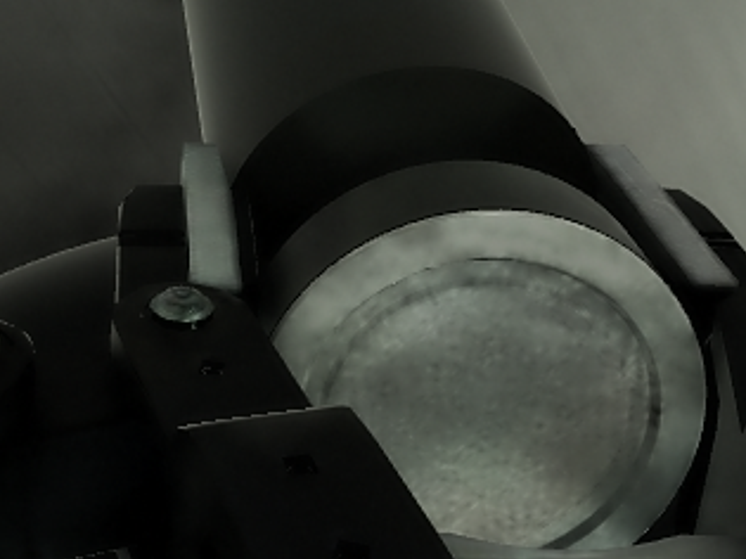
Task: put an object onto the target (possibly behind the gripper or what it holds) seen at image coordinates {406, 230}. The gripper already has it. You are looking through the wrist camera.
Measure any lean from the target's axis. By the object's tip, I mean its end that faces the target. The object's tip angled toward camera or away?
away
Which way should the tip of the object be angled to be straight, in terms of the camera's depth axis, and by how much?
Toward the camera, 13°
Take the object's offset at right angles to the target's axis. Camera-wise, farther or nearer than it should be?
Farther
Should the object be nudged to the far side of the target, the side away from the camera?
No
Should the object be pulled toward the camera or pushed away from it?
pulled
